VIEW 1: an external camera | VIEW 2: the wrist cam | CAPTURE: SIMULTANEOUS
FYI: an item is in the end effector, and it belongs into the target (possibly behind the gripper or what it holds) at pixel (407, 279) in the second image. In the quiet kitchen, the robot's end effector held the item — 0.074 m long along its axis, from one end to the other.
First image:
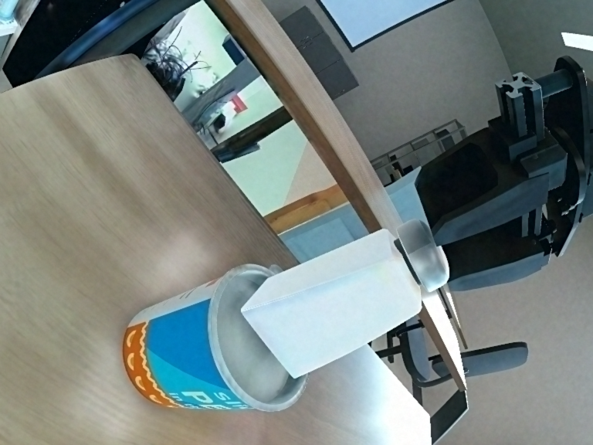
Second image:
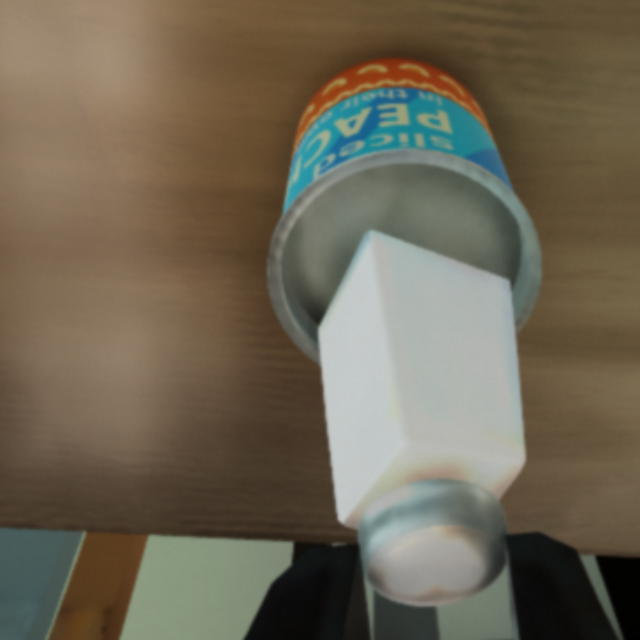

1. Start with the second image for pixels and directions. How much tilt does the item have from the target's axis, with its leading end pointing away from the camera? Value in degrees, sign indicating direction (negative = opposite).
-7
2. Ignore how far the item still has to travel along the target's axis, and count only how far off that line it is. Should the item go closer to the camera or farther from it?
Closer
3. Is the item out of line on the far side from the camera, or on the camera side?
On the far side from the camera, 4 mm.
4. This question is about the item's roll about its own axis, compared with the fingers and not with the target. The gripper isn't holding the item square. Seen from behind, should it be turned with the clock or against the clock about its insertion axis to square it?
It should be turned against the clock.
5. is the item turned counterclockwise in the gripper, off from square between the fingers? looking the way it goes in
no
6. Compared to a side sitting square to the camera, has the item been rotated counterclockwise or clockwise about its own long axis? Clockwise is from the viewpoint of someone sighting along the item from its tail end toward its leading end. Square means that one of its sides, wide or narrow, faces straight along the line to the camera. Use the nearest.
Clockwise
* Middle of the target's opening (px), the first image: [269, 335]
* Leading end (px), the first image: [278, 325]
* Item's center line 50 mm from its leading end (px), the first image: [384, 276]
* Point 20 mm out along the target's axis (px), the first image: [307, 325]
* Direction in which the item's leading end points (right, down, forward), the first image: [-0.80, 0.48, 0.34]
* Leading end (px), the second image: [411, 304]
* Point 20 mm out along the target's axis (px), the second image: [411, 325]
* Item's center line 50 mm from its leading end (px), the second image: [430, 467]
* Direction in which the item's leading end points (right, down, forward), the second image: [-0.12, -0.63, 0.77]
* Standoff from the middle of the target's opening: 5 mm
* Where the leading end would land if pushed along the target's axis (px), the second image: [409, 292]
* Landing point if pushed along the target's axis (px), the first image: [269, 327]
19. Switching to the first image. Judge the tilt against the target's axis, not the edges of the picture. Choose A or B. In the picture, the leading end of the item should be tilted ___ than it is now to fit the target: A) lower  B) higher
B
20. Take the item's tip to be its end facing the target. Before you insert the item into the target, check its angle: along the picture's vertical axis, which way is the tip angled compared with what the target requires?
Down
